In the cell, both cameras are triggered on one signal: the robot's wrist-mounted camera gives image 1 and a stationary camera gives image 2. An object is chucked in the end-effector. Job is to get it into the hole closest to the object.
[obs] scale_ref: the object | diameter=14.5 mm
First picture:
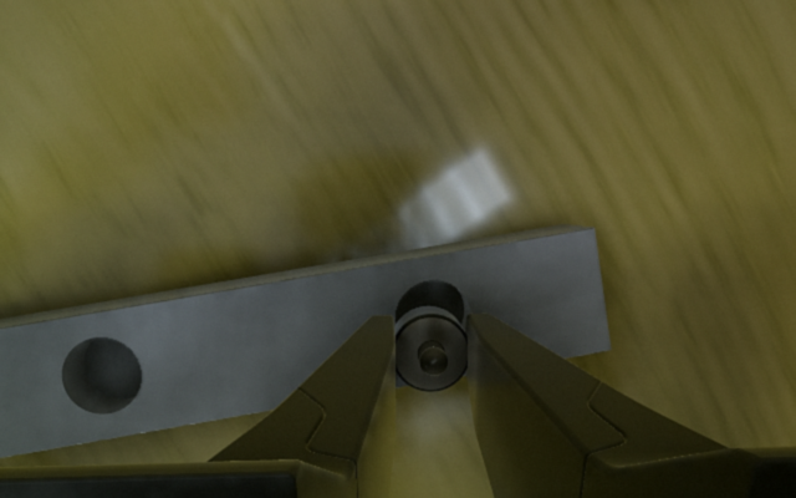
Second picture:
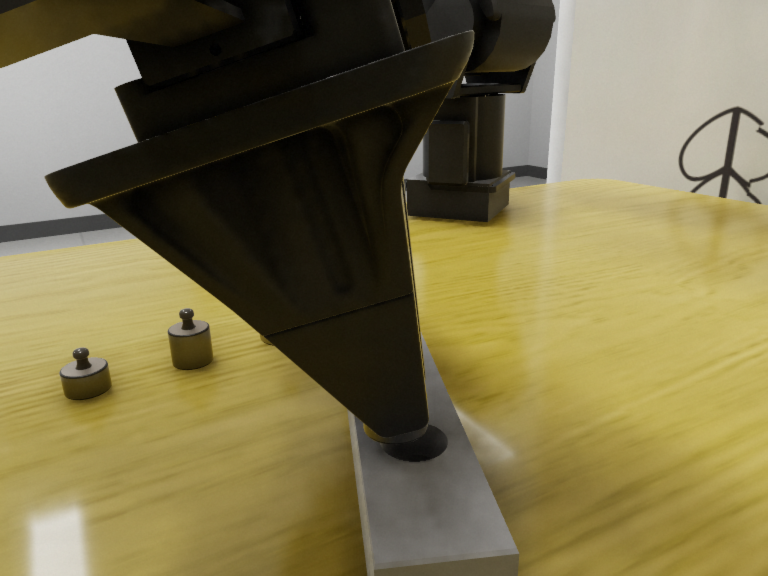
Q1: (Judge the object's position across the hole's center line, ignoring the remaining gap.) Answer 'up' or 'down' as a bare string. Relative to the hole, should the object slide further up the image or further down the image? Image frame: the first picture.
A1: up
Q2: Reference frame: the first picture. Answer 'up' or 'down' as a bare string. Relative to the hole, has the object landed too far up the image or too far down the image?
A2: down
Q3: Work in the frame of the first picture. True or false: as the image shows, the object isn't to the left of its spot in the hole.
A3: False
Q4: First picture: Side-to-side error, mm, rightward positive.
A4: -1.4 mm
